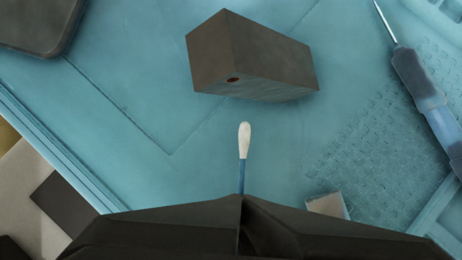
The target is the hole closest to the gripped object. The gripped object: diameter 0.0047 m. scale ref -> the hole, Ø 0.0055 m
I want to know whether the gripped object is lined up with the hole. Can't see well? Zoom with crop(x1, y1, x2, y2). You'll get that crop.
crop(190, 30, 370, 210)
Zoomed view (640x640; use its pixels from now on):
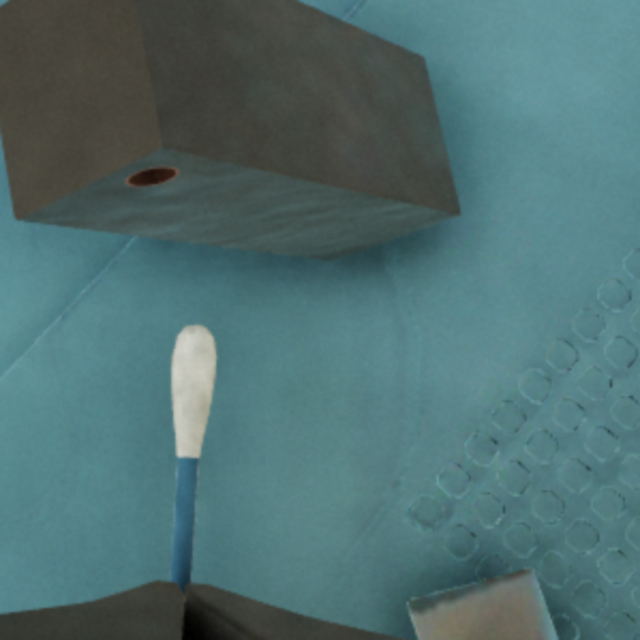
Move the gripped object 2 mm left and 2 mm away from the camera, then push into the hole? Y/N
No. Tilt the gripped object's tail end 14° right, pivoting on its leading end. Then make that move, and push it straight in.
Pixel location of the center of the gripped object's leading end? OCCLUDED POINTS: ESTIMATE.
[196, 324]
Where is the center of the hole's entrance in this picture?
[152, 177]
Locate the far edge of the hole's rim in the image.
[153, 184]
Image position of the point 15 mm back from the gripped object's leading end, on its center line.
[187, 462]
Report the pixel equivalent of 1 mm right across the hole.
8.8
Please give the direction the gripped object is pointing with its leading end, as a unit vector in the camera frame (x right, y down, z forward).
[0.07, -0.98, 0.17]
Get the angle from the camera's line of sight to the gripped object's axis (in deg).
78
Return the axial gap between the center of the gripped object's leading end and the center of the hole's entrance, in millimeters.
18
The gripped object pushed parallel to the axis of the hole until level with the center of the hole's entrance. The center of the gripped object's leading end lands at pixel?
[166, 168]
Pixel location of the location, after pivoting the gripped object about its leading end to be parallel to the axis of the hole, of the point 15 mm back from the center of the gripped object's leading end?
[222, 460]
